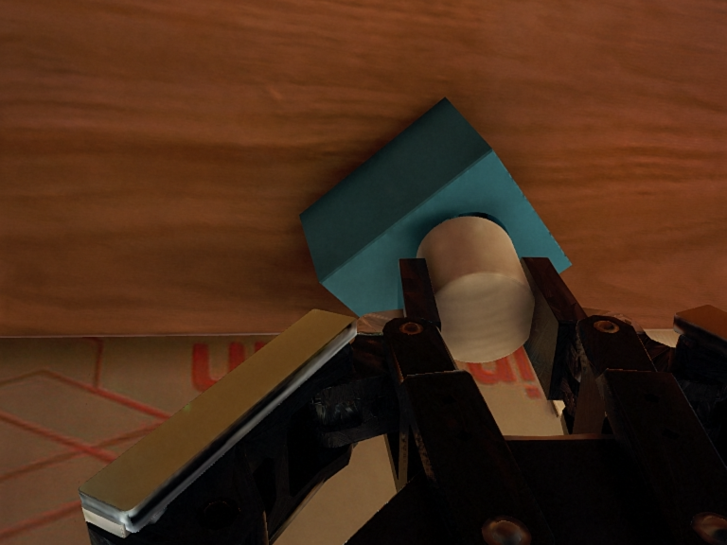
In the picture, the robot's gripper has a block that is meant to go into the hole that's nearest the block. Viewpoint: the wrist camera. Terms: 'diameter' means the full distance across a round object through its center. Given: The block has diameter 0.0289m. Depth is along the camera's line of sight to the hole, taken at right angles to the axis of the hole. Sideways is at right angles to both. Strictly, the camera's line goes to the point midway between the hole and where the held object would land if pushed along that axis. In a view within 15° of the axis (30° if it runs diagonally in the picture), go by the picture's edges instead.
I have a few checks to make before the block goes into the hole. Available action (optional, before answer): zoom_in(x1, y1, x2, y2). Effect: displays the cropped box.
zoom_in(350, 140, 560, 350)
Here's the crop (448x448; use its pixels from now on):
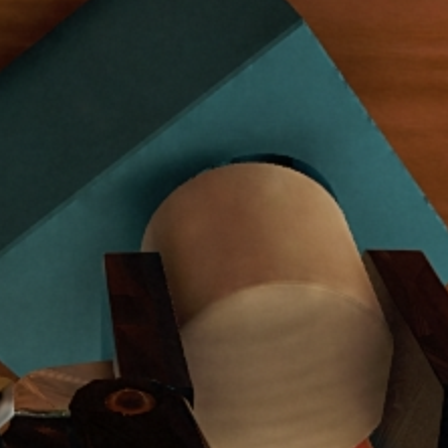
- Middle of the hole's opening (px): [241, 244]
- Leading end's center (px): [244, 254]
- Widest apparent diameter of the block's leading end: 211 px
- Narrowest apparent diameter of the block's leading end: 177 px
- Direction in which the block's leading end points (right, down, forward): [0.00, -0.54, 0.84]
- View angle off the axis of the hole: 42 degrees
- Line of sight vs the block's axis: 33 degrees
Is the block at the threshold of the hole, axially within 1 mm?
No
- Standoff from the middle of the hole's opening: 8.3 mm
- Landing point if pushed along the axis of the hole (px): [223, 220]
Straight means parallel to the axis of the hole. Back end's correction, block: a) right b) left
a
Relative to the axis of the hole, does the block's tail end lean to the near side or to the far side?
Near side
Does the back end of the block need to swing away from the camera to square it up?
Yes
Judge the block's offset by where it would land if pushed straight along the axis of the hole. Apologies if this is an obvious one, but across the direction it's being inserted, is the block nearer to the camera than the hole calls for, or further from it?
nearer
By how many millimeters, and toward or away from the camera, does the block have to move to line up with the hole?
5.7 mm away from the camera.
